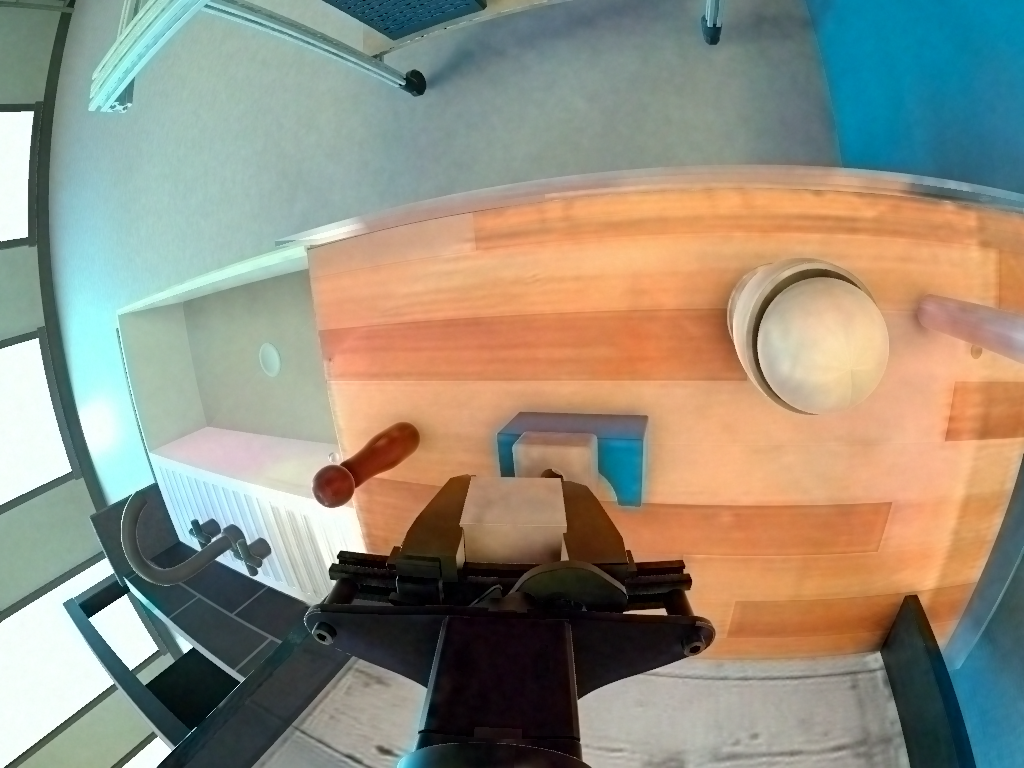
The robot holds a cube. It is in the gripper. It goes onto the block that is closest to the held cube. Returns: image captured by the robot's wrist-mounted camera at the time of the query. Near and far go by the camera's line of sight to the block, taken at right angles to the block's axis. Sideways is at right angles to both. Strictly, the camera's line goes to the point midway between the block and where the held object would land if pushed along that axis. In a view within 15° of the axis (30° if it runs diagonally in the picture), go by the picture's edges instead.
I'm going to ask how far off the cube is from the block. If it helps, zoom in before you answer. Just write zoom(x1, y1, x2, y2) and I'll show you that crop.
zoom(430, 420, 620, 610)
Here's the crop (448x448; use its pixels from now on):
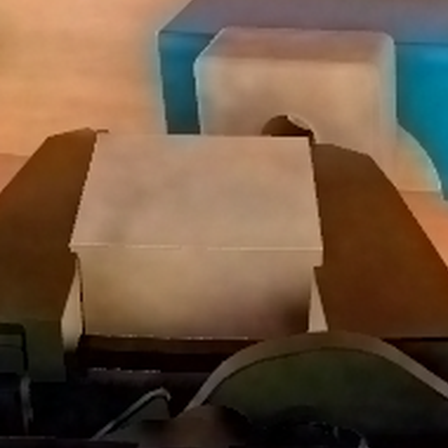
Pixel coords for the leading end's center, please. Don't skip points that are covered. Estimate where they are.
[202, 220]
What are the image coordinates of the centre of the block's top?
[287, 145]
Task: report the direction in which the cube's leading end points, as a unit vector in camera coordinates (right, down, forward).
[0.04, -0.27, 0.96]
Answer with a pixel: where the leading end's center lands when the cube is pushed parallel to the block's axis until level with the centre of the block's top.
[244, 157]
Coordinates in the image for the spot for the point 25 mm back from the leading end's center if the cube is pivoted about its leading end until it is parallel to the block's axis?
[135, 319]
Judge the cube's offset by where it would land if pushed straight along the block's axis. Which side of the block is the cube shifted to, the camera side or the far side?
The far side, 6.4 mm.
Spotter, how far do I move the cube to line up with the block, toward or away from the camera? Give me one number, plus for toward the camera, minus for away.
+6.4 mm
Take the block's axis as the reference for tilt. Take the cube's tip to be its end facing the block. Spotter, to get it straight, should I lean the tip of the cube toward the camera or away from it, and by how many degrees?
Toward the camera, 9°
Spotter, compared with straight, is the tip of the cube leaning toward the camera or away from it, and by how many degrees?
Away from the camera, 9°
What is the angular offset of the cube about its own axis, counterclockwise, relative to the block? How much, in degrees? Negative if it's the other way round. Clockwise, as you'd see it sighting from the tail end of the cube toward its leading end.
-6
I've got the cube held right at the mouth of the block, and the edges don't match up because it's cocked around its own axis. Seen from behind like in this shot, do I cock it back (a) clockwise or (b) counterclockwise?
b
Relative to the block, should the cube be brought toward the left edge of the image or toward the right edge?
It should be brought toward the right edge.
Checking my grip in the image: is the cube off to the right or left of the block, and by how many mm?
Left, 4.9 mm
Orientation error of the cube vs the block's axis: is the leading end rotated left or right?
Left
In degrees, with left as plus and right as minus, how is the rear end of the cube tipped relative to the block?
-16°
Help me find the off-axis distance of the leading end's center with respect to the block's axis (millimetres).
8.1 mm
